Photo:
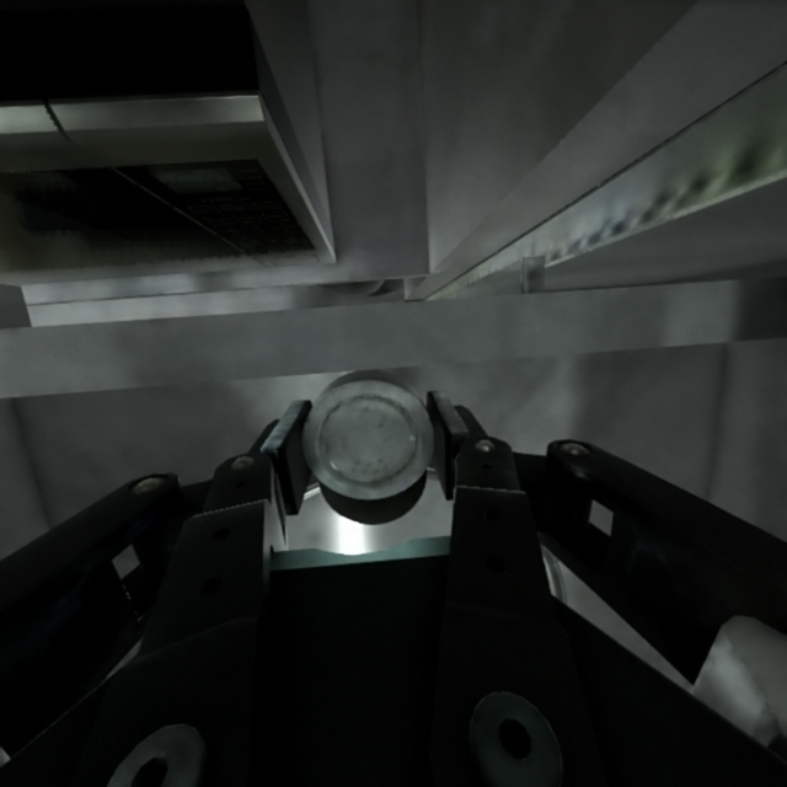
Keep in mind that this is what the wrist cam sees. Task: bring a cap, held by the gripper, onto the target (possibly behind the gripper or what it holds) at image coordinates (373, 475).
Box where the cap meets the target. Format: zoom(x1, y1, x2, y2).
zoom(180, 150, 590, 560)
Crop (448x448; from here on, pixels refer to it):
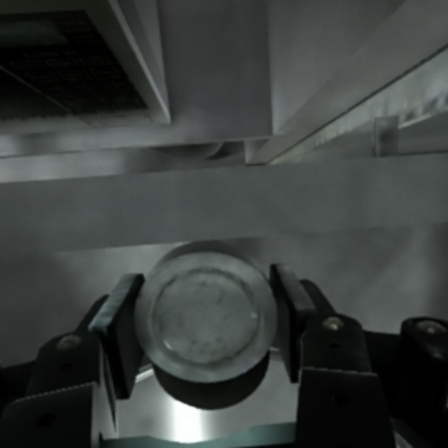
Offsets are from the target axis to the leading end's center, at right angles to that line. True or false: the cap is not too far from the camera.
True
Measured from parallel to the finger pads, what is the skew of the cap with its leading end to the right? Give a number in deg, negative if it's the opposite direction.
0
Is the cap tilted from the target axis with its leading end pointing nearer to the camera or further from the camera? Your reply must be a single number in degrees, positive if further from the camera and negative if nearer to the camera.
-8
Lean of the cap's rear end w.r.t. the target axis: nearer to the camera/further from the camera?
further
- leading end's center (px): (207, 302)
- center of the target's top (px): (211, 356)
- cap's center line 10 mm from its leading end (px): (207, 317)
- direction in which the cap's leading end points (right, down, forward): [-0.05, -0.32, 0.95]
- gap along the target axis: 5 mm
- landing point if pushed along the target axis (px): (207, 298)
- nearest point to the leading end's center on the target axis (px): (211, 363)
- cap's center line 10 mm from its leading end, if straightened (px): (207, 312)
